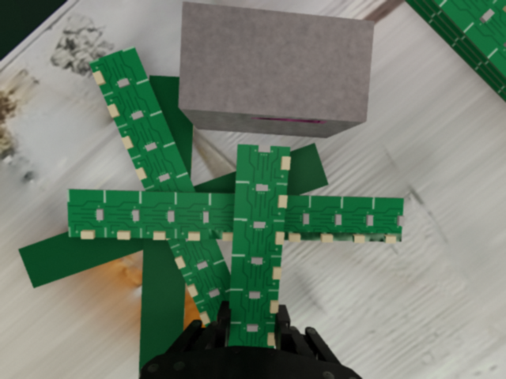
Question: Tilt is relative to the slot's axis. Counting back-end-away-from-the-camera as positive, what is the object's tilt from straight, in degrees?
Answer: 4 degrees
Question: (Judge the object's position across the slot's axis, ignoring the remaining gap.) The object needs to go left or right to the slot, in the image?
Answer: Right
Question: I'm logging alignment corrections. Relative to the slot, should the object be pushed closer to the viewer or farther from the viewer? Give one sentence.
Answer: It should be pushed closer to the viewer.
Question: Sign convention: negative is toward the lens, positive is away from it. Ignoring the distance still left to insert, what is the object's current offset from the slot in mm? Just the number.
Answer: 14.7
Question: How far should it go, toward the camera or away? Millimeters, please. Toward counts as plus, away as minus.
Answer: +14.7 mm
